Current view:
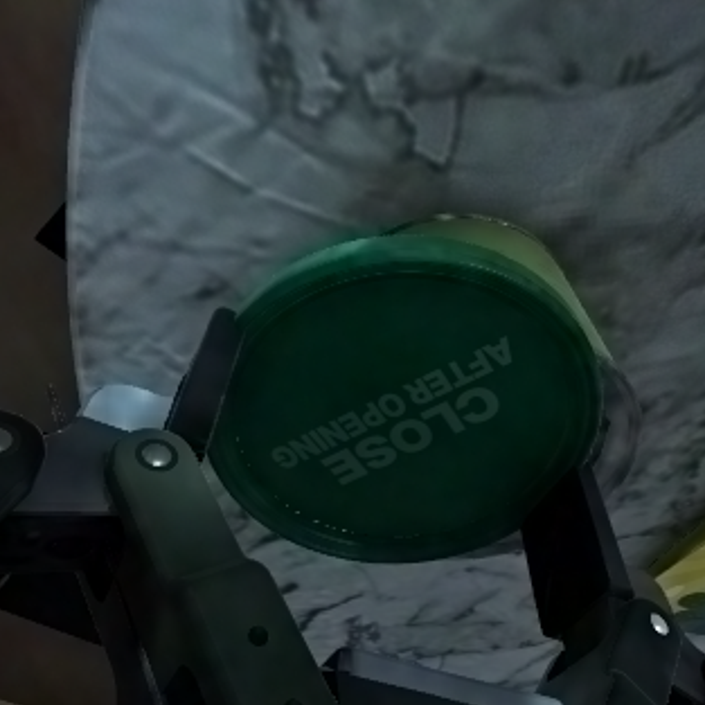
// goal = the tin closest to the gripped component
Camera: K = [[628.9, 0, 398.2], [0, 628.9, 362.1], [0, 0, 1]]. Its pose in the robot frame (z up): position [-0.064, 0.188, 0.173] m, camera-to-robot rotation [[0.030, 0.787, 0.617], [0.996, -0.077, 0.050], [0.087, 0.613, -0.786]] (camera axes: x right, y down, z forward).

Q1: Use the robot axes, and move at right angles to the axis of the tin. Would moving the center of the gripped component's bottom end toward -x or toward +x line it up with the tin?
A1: +x

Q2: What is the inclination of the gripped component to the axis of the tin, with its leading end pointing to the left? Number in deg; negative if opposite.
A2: -2

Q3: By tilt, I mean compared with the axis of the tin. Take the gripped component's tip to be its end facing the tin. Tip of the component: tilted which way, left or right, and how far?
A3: 2° to the right

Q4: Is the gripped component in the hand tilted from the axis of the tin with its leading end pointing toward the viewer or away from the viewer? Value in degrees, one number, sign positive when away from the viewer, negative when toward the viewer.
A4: +4

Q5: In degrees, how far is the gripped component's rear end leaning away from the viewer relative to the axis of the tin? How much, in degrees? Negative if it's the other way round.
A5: -4

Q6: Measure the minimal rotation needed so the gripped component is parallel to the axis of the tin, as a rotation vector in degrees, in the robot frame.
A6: [-3, 4, 0]

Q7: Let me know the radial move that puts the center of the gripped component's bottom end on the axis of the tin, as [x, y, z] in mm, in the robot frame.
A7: [25.6, 20.8, 0.0]

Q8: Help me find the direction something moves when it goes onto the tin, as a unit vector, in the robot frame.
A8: [0.00, 0.00, -1.00]

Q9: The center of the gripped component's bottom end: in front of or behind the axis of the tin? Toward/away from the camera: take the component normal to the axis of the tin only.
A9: in front

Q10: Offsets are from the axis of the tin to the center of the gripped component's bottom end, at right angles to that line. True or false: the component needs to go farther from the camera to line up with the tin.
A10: True
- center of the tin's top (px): (481, 464)
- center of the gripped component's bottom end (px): (401, 415)
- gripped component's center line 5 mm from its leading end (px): (402, 430)
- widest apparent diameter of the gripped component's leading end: 392 px
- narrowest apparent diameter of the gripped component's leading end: 307 px
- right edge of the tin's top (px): (644, 432)
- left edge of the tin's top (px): (321, 495)
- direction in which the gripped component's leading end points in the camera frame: [-0.04, -0.57, 0.82]
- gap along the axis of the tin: 6.4 mm
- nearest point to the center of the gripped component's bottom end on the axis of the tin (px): (486, 483)
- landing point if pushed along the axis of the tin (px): (398, 396)
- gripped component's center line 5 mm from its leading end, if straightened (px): (403, 430)
